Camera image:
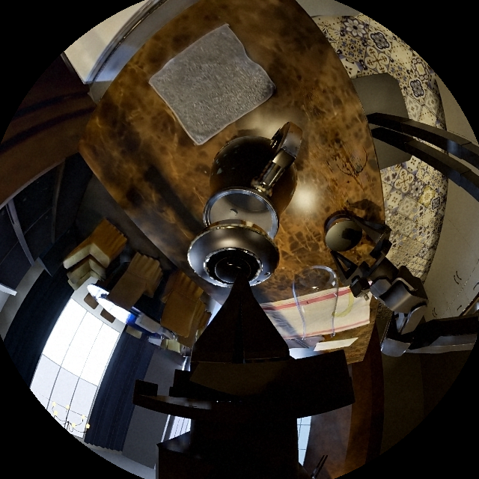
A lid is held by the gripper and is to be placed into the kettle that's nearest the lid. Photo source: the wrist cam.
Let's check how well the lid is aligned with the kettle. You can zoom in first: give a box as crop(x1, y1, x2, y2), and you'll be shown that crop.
crop(140, 100, 320, 280)
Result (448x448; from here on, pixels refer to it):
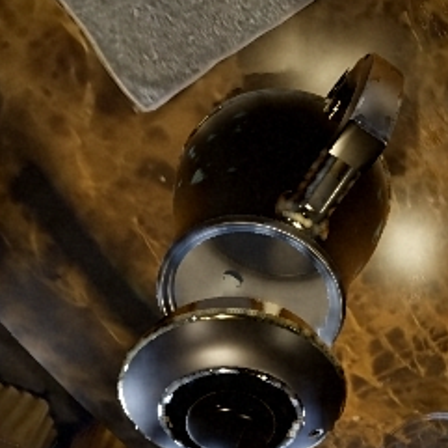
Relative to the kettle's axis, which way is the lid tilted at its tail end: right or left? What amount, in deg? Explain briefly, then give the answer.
Leading end at [233, 373]
20 mm back along its center line: [231, 415]
If it were straight, that would be at [221, 415]
The difference has a component of 9.1 px right
At about 2.97 px/mm, that's 9.1 / 2.97 = 3.1 mm
Its tail end leans asin(3.1 / 20) = 9° that way, so its leading end points left
=> Right, 9°
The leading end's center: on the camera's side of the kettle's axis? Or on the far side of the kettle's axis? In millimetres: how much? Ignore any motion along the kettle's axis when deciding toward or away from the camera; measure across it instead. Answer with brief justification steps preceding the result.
Leading end at [233, 373], kettle at [248, 308]
Gap along the axis ≈ 52.3 mm
Pushed straight in, it lands at [256, 293]
Its miss has a component of 16.8 px towards the camera
Scale that way ≈ 1.73 px/mm
Offset = 16.8 / 1.73 = 9.7 mm
=> Camera's side, 9.7 mm
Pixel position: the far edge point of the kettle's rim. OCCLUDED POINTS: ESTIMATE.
[230, 368]
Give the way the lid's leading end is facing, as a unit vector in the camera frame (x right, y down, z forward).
[0.02, -0.66, 0.75]
